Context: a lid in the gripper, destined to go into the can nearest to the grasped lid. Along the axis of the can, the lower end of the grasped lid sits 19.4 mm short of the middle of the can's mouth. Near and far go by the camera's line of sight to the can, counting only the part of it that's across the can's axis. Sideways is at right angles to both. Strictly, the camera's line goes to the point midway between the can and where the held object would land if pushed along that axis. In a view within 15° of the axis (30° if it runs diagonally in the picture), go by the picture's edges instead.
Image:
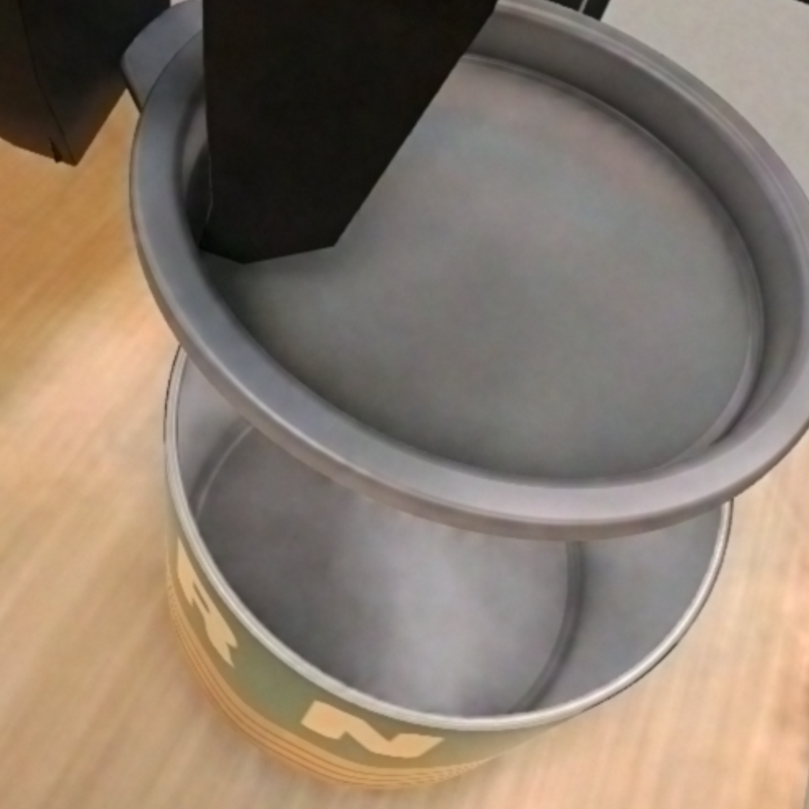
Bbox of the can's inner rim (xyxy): [180, 197, 722, 715]
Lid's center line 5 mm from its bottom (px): (499, 217)

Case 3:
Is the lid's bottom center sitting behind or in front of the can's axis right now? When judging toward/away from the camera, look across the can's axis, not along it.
Behind
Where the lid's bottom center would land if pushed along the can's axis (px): (440, 347)
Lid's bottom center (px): (485, 251)

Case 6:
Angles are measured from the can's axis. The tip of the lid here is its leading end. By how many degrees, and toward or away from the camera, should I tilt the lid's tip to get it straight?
6 degrees, away from the camera.
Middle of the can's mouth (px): (466, 417)
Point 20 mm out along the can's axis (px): (519, 326)
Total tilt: 6°
